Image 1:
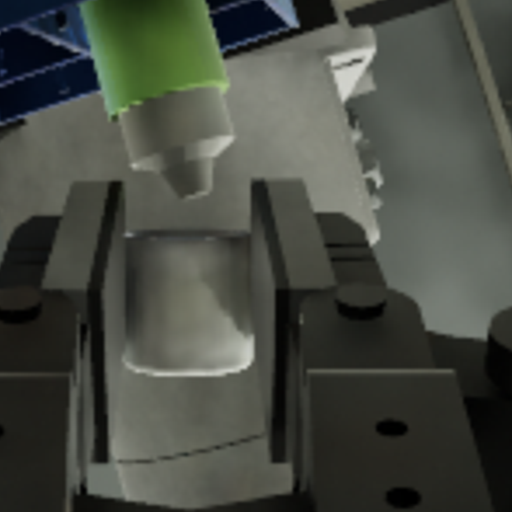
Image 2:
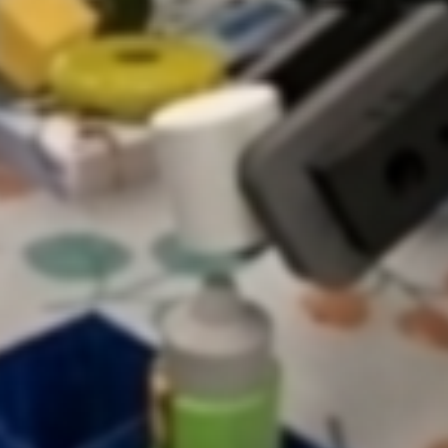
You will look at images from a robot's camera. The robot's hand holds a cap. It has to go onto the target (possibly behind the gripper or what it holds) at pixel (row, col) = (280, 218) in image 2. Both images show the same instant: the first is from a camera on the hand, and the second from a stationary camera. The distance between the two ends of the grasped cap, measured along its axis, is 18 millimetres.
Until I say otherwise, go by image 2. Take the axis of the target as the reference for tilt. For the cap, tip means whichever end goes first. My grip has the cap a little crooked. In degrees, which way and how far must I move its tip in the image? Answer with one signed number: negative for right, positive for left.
14°

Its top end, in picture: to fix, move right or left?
right

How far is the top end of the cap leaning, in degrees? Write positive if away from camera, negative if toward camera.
+10°

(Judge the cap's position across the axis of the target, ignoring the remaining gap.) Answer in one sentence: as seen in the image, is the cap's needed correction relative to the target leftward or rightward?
Its needed correction is leftward.

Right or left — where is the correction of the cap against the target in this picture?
Left

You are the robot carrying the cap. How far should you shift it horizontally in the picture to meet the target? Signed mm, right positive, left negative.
-3 mm

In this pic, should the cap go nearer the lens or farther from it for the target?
Nearer

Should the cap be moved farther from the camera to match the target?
No

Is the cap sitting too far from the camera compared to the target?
Yes
